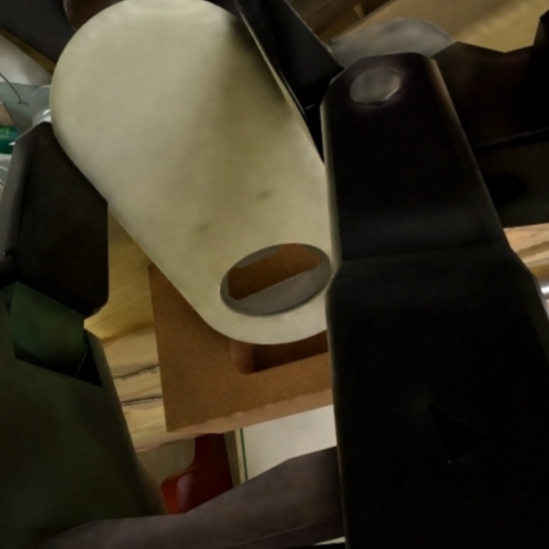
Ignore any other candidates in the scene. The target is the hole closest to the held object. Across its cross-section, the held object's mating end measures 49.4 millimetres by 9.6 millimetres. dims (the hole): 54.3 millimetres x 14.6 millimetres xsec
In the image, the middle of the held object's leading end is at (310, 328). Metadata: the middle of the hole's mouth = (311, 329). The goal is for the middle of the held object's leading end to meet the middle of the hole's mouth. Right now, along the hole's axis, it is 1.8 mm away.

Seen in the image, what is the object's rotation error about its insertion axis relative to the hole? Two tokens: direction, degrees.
anticlockwise 3

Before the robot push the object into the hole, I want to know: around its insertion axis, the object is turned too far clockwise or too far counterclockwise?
Too far counterclockwise

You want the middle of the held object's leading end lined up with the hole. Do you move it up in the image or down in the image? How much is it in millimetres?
0.0 mm

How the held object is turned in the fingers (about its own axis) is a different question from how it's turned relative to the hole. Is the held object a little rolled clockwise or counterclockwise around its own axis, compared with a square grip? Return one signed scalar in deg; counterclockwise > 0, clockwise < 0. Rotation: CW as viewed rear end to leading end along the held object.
0

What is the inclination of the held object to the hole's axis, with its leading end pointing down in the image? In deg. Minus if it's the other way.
23

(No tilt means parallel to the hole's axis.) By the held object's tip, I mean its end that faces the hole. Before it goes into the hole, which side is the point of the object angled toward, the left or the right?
It's angled toward the right.
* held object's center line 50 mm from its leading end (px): (233, 213)
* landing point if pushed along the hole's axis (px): (311, 329)
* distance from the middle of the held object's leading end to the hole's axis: 0.2 mm
